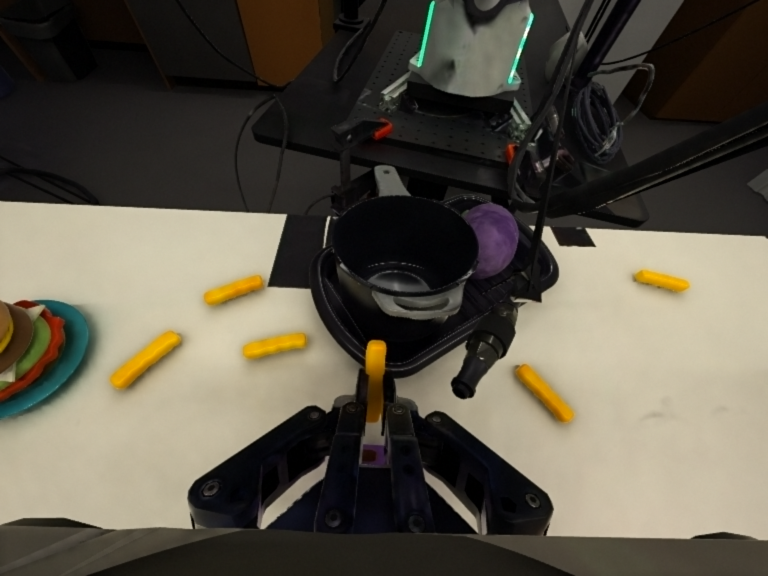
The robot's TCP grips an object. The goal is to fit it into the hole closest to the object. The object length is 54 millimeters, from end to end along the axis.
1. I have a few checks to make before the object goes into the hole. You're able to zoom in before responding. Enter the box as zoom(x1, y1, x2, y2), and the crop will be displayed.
zoom(290, 350, 430, 490)
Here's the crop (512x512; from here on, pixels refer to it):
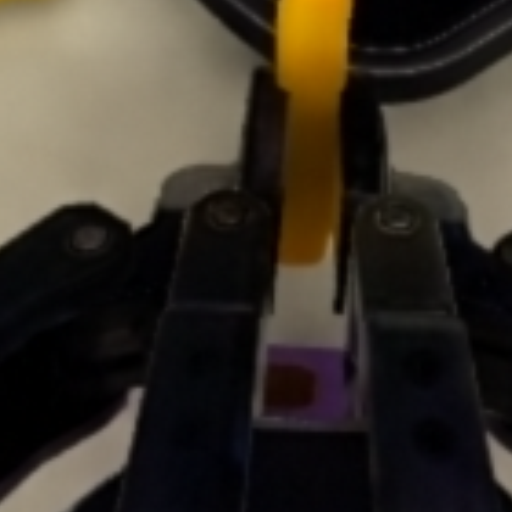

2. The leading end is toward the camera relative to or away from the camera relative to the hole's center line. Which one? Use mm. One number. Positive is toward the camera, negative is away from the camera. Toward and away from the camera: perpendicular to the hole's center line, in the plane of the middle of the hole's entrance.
-5

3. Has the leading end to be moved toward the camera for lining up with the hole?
yes

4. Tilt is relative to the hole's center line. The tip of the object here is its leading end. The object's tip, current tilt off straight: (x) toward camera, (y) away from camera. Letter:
y

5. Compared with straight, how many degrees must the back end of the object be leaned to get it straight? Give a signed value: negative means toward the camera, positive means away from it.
+12.1°
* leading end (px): (296, 254)
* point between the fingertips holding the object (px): (308, 116)
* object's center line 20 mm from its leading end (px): (304, 151)
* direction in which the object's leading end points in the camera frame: [-0.08, 0.98, 0.16]
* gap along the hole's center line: 21 mm
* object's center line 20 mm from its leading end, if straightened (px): (305, 142)
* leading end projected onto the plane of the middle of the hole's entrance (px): (286, 371)
